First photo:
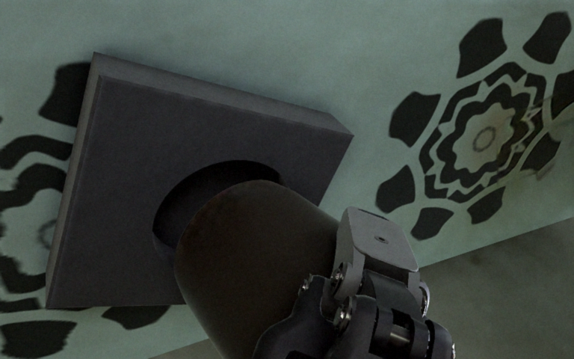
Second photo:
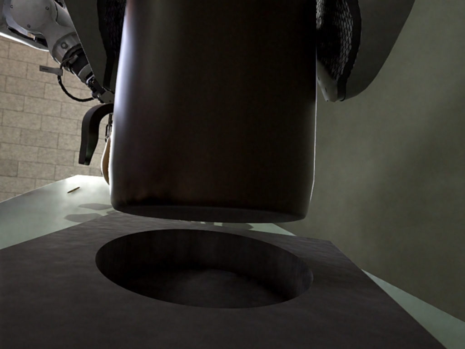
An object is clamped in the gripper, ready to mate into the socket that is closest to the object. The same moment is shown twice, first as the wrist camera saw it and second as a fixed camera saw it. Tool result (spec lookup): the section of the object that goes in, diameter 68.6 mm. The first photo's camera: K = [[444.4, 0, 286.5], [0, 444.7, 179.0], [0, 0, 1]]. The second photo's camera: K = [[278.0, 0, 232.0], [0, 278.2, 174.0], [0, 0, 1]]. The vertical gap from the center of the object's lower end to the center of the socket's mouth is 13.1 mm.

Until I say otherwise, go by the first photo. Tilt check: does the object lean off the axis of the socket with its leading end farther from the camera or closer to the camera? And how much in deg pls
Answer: closer, 5°

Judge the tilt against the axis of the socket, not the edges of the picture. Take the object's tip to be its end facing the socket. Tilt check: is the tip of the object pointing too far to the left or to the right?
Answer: left

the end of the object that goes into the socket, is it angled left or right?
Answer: left
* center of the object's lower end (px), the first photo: [235, 239]
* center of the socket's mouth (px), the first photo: [226, 222]
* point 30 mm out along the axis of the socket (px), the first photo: [247, 264]
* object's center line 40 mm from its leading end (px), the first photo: [290, 293]
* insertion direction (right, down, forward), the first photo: [-0.40, -0.54, 0.75]
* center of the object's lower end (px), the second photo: [211, 217]
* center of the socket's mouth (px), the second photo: [208, 255]
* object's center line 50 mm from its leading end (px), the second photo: [219, 85]
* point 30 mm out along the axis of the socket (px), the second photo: [218, 168]
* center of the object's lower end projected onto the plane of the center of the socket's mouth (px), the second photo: [206, 254]
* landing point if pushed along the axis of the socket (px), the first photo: [227, 221]

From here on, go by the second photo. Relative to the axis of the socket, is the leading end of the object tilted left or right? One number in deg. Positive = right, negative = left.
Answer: +3
